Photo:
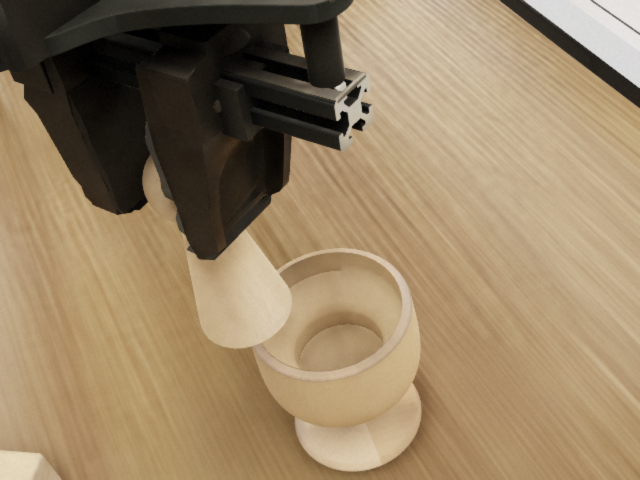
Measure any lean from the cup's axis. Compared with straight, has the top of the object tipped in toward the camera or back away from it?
It has tipped 2 degrees in toward the camera.

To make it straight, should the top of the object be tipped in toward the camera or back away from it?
It should be tipped 2 degrees back away from the camera.

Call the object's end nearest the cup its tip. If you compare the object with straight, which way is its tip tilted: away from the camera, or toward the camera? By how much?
Away from the camera, 2 degrees

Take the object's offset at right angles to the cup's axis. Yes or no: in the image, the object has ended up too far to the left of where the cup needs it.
Yes

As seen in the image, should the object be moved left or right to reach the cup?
Right

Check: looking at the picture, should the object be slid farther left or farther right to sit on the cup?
Farther right

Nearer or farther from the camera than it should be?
nearer
